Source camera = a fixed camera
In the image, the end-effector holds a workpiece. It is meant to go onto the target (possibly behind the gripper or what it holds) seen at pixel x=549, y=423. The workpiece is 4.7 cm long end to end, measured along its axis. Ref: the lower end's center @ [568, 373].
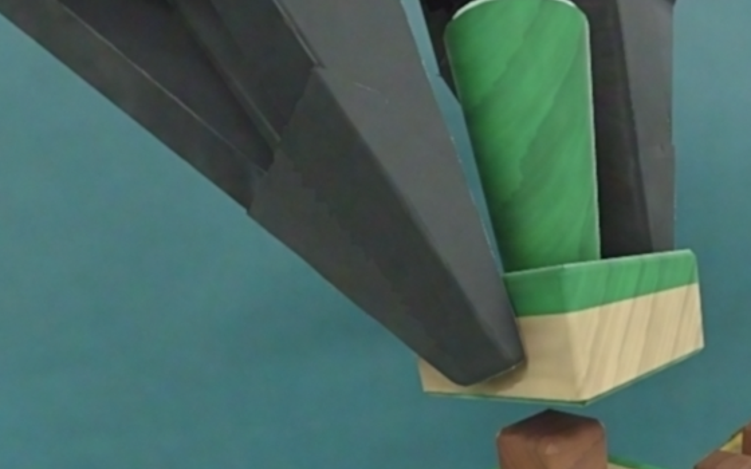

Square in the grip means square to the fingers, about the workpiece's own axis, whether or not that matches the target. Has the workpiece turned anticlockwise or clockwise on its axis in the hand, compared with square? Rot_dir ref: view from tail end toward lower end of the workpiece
Anticlockwise
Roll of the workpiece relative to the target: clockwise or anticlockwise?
Anticlockwise
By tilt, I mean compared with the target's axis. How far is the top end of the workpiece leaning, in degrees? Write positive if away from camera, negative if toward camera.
+3.6°
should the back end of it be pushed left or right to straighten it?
right
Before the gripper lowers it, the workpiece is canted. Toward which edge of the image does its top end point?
Left
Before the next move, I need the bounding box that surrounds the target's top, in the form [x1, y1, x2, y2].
[491, 405, 606, 445]
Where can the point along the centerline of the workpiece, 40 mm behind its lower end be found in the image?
[524, 86]
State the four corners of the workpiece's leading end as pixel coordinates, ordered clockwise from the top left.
[421, 397], [558, 352], [707, 351], [584, 410]
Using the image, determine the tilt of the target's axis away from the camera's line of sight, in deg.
69.8 deg
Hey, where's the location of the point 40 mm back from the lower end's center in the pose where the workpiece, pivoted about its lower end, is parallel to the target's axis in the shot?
[542, 78]
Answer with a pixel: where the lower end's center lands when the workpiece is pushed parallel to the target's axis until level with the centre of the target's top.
[572, 419]
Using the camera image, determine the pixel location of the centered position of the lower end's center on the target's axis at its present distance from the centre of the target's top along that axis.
[545, 376]
